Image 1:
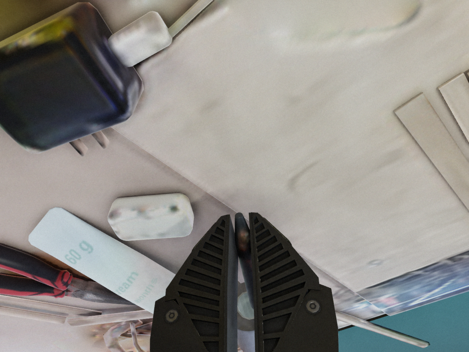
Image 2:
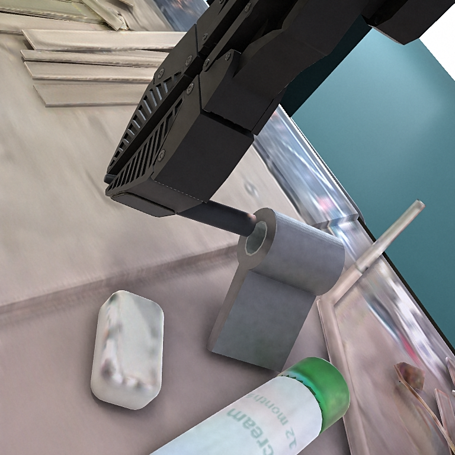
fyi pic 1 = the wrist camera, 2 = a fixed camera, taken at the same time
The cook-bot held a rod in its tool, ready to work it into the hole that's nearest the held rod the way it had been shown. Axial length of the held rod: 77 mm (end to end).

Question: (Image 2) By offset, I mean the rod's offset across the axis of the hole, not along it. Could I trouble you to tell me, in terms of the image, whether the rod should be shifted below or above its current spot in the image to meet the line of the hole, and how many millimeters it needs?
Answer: Below, 4.5 mm
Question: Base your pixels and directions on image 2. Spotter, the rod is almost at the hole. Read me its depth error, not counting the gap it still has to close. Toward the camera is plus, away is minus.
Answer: -3.9 mm
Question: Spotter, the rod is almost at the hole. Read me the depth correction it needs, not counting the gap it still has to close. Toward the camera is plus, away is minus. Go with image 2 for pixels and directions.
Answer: +3.9 mm
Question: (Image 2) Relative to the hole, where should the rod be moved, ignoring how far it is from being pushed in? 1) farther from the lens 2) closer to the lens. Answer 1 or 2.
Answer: 2
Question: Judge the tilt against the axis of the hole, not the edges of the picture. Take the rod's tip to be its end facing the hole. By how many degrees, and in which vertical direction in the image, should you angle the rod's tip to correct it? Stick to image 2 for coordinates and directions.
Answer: 3.6° down
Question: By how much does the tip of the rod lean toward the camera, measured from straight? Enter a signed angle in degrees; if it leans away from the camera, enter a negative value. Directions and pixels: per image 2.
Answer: 4.0°
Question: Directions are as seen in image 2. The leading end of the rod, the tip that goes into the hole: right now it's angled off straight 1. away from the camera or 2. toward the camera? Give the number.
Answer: 2
